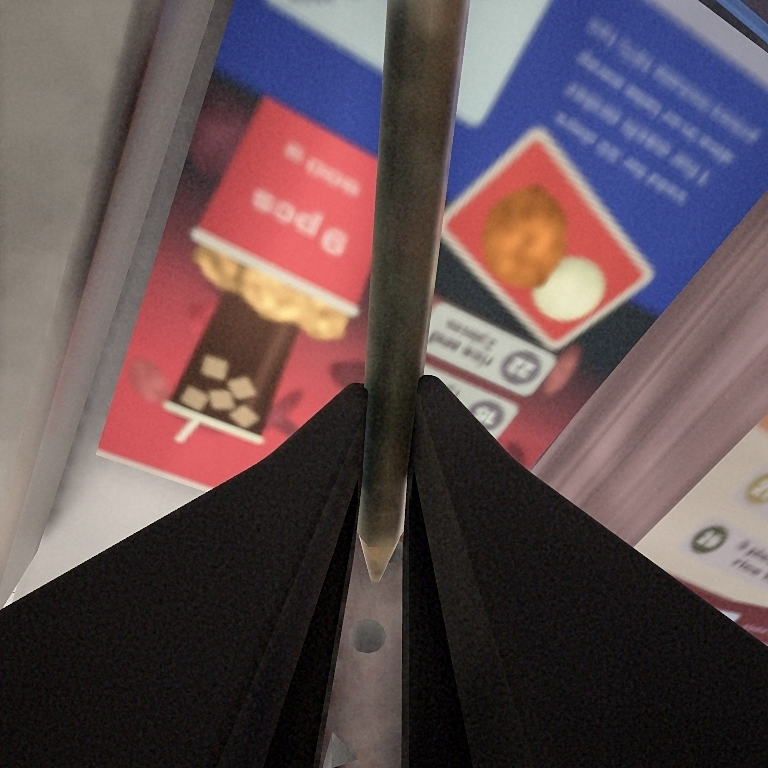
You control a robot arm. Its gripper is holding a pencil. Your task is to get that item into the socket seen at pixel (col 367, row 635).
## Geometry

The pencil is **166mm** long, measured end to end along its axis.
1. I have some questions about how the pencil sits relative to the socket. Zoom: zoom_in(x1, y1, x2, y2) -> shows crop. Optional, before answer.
zoom_in(260, 480, 460, 680)
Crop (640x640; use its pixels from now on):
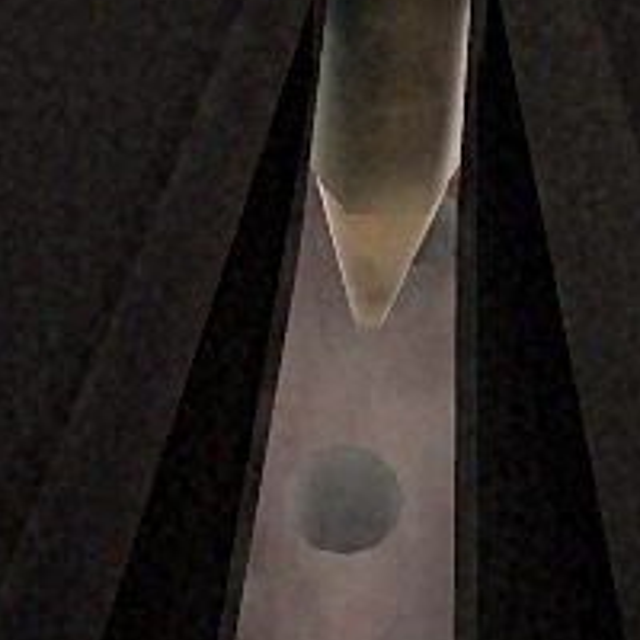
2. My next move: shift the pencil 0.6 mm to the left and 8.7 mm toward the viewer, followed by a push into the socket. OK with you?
No. Swing the pencil's back end 2° toward the viewer, pivoting on its leading end. Then make that move, and guide it straight in.
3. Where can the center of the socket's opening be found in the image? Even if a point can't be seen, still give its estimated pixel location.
(343, 497)
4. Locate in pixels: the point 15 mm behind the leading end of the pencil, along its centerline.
(381, 175)
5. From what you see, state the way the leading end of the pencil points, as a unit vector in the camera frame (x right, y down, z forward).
[-0.07, 0.84, 0.53]
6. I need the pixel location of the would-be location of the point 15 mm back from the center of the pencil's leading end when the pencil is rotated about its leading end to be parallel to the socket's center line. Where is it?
(379, 183)
